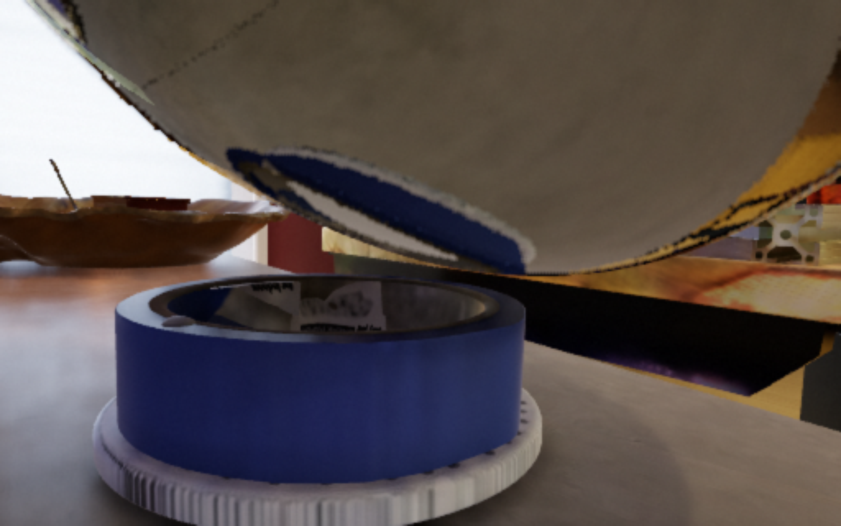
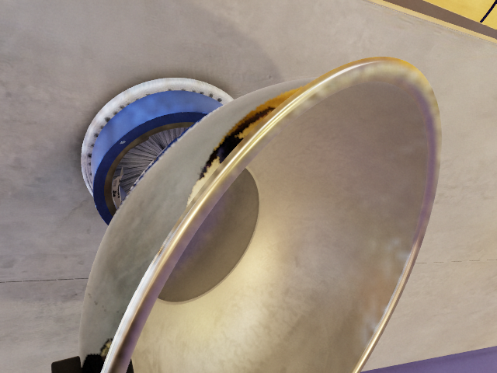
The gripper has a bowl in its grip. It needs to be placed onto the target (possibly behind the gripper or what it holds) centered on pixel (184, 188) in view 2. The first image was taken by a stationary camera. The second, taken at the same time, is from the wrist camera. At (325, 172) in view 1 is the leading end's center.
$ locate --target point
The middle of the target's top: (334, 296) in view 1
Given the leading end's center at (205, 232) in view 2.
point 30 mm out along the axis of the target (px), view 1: (336, 173)
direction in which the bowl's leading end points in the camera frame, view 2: [-0.71, -0.35, 0.61]
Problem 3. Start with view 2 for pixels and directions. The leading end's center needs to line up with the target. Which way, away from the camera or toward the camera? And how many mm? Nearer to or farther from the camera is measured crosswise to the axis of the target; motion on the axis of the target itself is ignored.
toward, 8.2 mm
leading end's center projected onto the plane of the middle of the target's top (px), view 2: (192, 196)
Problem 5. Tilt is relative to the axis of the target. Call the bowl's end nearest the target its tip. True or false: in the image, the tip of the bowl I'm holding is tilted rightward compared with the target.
False
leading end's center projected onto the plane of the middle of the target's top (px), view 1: (323, 302)
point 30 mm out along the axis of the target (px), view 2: (196, 223)
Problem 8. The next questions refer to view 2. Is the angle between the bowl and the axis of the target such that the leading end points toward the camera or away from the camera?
away
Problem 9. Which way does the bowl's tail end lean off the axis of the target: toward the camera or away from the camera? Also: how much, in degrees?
toward, 3°
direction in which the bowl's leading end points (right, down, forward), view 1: [-0.45, 0.85, 0.26]
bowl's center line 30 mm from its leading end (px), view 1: (382, 45)
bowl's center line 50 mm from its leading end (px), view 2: (277, 280)
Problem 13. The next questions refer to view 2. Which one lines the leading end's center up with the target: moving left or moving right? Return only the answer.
left
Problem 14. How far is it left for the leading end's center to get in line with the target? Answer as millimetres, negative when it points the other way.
+2.7
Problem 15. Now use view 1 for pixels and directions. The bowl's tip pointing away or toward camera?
away
